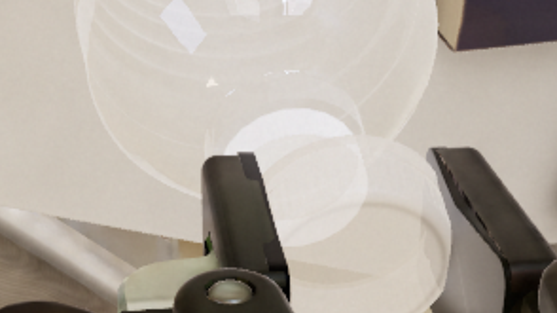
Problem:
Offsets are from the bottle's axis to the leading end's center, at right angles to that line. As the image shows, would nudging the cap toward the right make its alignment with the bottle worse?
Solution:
Yes

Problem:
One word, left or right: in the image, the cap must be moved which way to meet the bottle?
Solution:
left

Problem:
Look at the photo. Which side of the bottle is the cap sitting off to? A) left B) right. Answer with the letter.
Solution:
B

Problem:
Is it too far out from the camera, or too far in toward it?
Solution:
Too far in toward the camera, 7 mm.
